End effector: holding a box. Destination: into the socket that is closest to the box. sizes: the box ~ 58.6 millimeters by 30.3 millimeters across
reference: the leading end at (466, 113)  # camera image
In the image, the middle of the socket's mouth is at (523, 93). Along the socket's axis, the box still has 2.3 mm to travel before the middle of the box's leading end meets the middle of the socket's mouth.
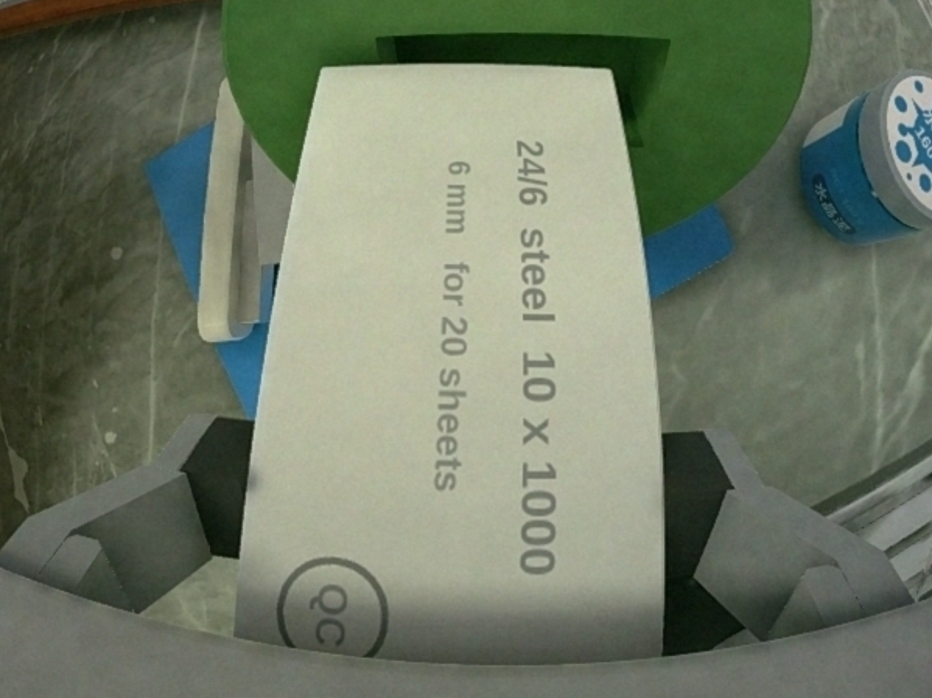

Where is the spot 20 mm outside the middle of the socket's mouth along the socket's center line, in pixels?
(528, 159)
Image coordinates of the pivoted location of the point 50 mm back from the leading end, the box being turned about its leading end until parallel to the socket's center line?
(461, 317)
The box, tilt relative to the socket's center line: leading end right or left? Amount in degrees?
0°
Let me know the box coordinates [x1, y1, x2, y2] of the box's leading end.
[320, 66, 611, 159]
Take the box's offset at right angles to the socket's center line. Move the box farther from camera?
No
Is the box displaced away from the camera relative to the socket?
Yes
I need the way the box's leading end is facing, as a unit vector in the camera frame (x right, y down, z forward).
[0.06, -0.90, 0.44]
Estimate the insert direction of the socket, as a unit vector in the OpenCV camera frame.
[0.07, -0.84, 0.53]
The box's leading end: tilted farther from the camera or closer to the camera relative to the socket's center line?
closer
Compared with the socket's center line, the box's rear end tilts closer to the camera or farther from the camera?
farther
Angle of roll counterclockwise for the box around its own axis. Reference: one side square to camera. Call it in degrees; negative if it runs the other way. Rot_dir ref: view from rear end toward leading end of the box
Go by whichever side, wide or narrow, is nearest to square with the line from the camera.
1
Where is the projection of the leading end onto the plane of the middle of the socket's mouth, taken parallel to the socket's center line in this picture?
(466, 106)
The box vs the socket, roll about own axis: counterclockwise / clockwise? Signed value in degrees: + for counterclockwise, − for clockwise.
-2
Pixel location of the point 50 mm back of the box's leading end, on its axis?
(462, 330)
